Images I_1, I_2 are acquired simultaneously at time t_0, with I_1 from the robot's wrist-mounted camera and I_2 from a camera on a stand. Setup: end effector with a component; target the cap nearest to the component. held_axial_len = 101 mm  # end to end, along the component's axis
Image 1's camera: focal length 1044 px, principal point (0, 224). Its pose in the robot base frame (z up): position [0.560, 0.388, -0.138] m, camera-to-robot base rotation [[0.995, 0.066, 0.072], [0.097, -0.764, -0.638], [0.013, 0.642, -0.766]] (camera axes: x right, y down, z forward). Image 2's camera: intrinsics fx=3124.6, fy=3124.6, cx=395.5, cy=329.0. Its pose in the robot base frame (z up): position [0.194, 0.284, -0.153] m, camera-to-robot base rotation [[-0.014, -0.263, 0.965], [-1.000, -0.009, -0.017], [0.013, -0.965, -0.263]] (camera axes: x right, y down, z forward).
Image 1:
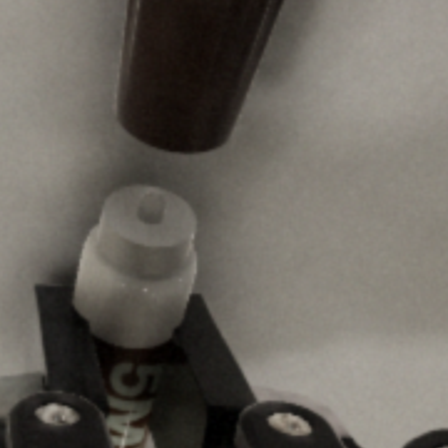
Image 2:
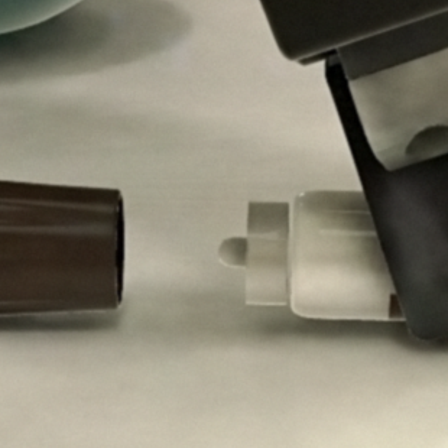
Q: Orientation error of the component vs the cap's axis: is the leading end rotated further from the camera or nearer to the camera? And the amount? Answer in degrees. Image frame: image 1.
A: 1 deg nearer
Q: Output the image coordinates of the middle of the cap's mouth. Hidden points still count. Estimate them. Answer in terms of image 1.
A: (173, 118)
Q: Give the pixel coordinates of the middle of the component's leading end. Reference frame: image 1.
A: (155, 194)
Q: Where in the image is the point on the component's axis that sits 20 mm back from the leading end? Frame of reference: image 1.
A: (130, 295)
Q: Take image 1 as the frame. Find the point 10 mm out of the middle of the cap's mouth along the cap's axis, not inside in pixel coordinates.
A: (158, 178)
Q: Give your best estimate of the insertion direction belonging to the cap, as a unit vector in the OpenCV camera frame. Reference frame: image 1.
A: [0.10, -0.76, -0.64]
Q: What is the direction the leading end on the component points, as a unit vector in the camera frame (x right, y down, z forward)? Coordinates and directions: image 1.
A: [0.09, -0.75, -0.65]
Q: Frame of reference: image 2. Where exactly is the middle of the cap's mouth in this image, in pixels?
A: (120, 250)
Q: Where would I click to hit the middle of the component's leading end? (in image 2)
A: (217, 251)
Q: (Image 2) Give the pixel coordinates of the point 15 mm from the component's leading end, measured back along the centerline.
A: (332, 254)
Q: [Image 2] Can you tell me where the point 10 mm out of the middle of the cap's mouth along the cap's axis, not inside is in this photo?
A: (196, 251)
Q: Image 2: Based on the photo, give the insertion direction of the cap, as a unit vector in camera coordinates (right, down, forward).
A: [-1.00, -0.01, -0.02]
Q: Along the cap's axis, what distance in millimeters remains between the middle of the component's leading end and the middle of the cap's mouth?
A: 12.7 mm
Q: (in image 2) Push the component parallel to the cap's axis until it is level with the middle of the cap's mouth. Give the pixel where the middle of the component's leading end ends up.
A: (120, 250)
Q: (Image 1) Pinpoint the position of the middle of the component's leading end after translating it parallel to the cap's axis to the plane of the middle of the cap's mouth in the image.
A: (173, 118)
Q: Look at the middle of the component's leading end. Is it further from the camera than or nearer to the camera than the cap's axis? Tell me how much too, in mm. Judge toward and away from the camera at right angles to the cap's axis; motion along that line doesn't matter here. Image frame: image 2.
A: 0.0 mm
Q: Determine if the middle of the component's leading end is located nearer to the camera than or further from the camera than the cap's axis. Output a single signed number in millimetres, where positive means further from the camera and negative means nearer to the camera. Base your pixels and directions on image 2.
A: 0.0
